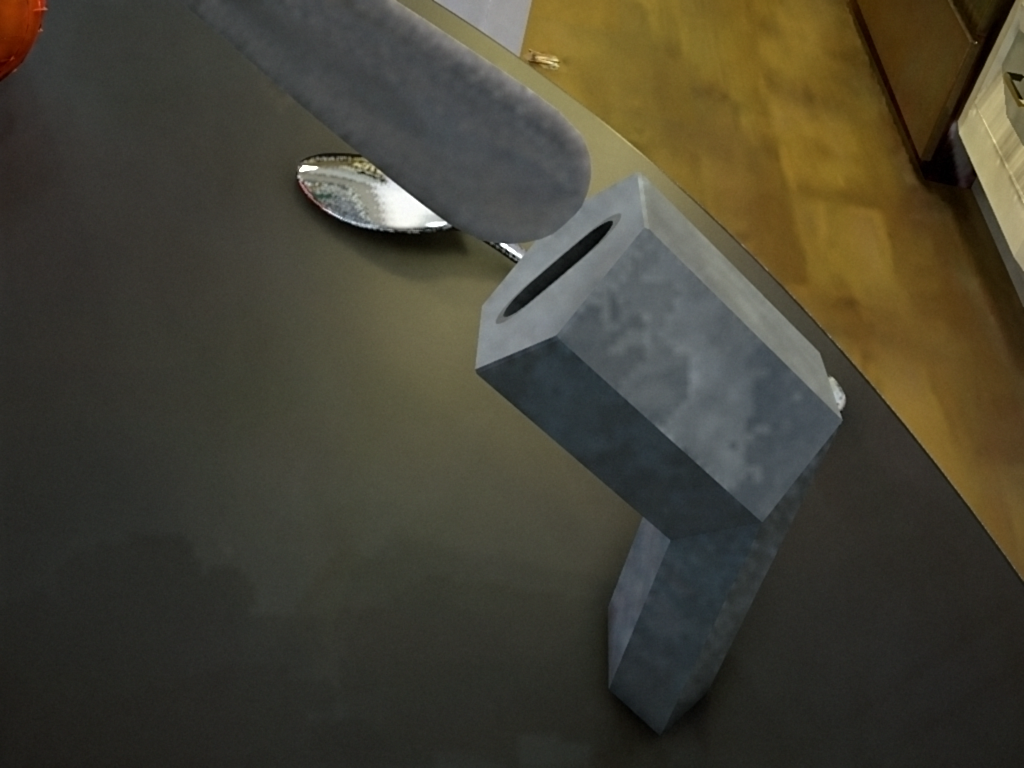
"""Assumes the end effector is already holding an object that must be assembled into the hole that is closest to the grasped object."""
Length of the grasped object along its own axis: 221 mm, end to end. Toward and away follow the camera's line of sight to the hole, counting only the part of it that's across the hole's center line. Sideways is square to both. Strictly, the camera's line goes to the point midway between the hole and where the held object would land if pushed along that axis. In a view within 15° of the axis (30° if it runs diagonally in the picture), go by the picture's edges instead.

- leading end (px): (569, 217)
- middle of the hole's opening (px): (556, 269)
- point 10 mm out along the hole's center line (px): (508, 224)
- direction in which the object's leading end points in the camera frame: [0.73, 0.45, 0.52]
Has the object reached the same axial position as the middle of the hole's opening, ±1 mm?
no
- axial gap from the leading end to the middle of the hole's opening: 7.5 mm
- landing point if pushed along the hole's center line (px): (607, 254)
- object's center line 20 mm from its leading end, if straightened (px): (462, 115)
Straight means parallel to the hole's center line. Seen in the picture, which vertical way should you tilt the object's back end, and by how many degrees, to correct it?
Up, 7°
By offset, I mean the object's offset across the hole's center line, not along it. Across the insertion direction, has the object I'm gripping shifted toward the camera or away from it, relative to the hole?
It has shifted toward the camera.
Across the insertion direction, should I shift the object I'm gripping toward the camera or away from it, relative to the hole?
I should shift it away from the camera.
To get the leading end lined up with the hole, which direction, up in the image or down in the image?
down
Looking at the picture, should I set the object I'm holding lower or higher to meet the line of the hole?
lower
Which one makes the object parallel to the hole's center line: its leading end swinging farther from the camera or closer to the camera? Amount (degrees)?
11° closer
